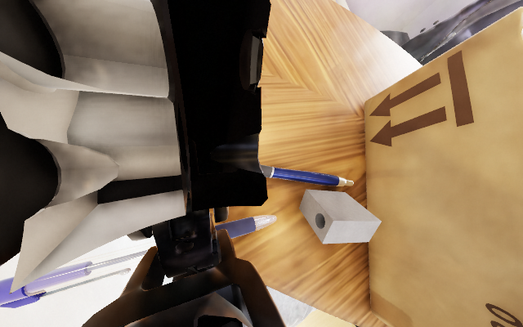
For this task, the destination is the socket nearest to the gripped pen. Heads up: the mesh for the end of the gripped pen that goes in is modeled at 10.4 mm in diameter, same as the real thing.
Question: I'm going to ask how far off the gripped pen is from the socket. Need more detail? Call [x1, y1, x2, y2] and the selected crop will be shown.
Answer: [210, 140, 360, 290]
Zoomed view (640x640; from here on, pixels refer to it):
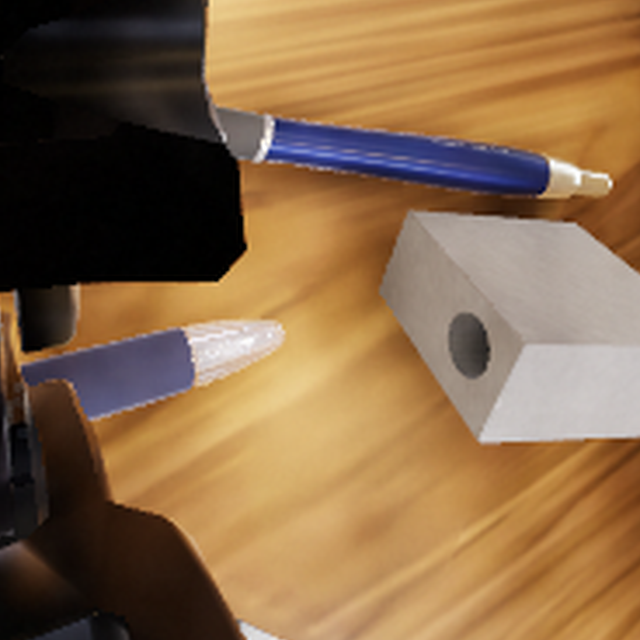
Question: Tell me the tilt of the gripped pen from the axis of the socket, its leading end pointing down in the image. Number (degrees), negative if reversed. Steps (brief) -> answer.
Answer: Leading end at (278, 332)
30 mm back along its center line: (109, 377)
If it were straight, that would be at (106, 330)
The difference has a component of 47.1 px down in the image
At about 6.75 px/mm, that's 47.1 / 6.75 = 7.0 mm
Its tail end leans asin(7.0 / 30) = 13° that way, so its leading end points up in the image
Answer: -13
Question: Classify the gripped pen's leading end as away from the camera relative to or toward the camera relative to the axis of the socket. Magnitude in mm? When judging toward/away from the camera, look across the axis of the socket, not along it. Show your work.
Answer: Leading end at (278, 332), socket at (468, 344)
Gap along the axis ≈ 31.5 mm
Pushed straight in, it lands at (433, 334)
Its miss has a component of 33.2 px away from the camera
Scale that way ≈ 3.44 px/mm
Offset = 33.2 / 3.44 = 9.7 mm
Answer: Away, 9.7 mm
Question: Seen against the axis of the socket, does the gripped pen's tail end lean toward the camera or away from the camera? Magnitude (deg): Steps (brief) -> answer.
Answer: If it were straight, the gripped pen would be seen about 67° from end-on
It's seen about 66° from end-on
Its tail end leans 67 - 66 = 1° toward the camera, so its leading end points away from the camera
Answer: Toward, 1°
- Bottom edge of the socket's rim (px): (471, 379)
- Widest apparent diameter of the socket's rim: 69 px
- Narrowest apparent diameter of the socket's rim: 41 px
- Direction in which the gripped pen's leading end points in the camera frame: [0.92, -0.10, 0.38]
